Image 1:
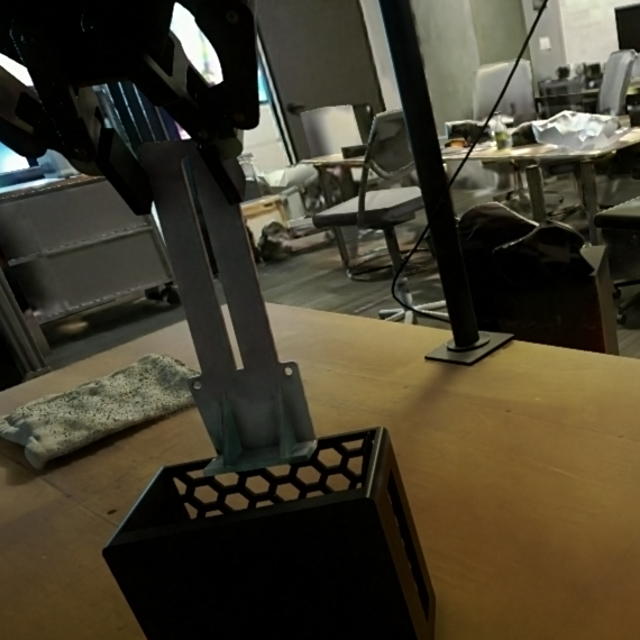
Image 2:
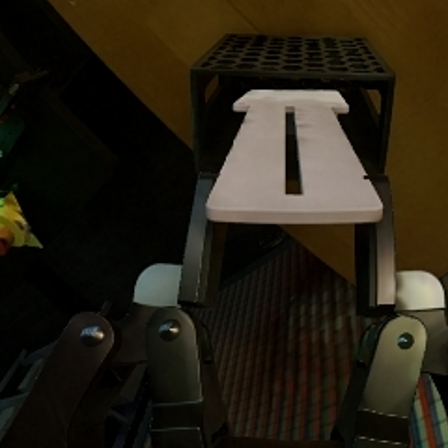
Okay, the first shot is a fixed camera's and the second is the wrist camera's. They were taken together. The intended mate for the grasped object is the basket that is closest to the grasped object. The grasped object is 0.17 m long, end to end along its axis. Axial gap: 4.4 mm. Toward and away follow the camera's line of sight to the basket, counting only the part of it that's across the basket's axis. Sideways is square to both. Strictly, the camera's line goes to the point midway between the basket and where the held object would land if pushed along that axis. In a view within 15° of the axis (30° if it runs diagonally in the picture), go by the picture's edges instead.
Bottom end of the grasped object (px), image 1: (263, 460)
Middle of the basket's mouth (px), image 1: (257, 477)
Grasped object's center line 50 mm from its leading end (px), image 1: (241, 373)
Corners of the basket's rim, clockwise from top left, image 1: (164, 469), (376, 429), (364, 486), (118, 534)
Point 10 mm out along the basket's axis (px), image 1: (251, 461)
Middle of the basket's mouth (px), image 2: (290, 124)
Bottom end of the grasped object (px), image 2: (294, 112)
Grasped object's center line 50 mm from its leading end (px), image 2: (296, 130)
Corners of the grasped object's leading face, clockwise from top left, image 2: (251, 89), (337, 90), (336, 133), (250, 132)
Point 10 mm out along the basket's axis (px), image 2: (290, 130)
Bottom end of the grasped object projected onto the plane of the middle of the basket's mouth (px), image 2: (294, 109)
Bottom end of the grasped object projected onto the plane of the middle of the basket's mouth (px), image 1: (266, 466)
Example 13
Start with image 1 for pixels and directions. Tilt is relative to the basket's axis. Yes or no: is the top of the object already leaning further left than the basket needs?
no
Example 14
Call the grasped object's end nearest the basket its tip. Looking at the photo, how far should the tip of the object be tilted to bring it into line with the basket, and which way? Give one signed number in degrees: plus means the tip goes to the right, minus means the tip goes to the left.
6°
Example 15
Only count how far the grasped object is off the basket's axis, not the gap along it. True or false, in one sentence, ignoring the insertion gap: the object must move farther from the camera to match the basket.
False, it must not move farther from the camera.
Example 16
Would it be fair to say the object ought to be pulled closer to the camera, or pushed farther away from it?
pulled
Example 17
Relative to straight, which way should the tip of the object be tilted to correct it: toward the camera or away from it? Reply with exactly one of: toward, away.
away
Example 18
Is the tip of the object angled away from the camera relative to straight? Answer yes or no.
no
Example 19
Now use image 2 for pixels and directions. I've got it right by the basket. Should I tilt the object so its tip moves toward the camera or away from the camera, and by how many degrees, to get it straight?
Tip toward the camera, 10°
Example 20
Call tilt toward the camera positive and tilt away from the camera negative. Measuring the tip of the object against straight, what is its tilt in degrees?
-10°
